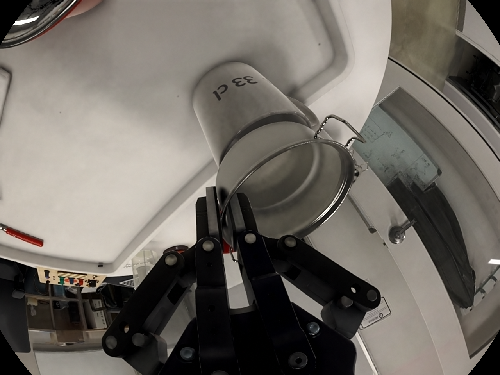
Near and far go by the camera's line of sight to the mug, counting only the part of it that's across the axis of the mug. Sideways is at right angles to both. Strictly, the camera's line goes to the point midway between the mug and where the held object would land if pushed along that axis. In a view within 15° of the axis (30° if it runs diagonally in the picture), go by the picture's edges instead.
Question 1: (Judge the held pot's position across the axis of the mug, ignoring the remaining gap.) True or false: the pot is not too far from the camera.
False
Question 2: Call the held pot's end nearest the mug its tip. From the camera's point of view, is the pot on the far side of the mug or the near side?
The far side
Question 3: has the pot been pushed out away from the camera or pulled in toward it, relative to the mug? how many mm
pushed out away from the camera, 5.4 mm
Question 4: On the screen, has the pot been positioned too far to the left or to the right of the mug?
It has been positioned too far to the left.
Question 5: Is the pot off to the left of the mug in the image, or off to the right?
It's off to the left.
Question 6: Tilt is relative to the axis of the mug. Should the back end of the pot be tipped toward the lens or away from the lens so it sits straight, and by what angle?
Away from the lens, 11.6°
